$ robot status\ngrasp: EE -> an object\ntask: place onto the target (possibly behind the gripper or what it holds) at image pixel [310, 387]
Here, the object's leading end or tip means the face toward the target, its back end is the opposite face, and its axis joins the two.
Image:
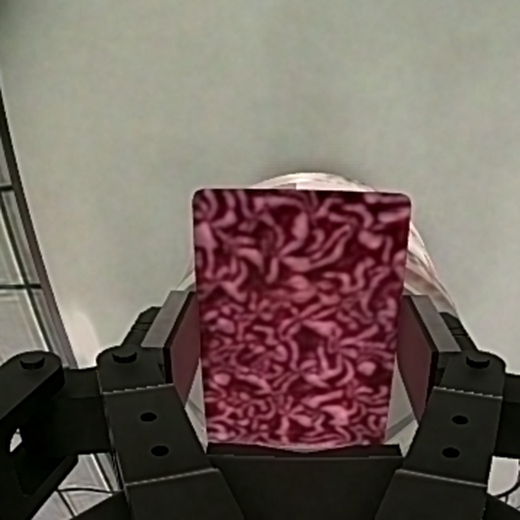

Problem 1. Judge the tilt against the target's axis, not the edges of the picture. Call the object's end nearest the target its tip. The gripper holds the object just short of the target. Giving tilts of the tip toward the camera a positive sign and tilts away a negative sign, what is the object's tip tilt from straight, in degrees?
-5°
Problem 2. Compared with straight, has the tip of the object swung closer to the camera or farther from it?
farther
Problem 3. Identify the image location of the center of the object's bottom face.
x=296, y=334
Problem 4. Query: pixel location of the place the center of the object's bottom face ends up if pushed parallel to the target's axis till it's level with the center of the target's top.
x=296, y=325
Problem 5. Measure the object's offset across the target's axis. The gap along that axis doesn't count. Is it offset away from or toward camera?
Toward
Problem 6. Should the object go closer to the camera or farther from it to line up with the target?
Farther
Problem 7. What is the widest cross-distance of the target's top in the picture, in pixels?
320
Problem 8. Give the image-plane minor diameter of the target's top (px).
242
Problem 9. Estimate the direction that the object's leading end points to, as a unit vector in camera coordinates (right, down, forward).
[-0.04, -0.30, 0.95]
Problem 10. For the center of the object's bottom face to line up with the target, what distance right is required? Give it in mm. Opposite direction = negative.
+3.6
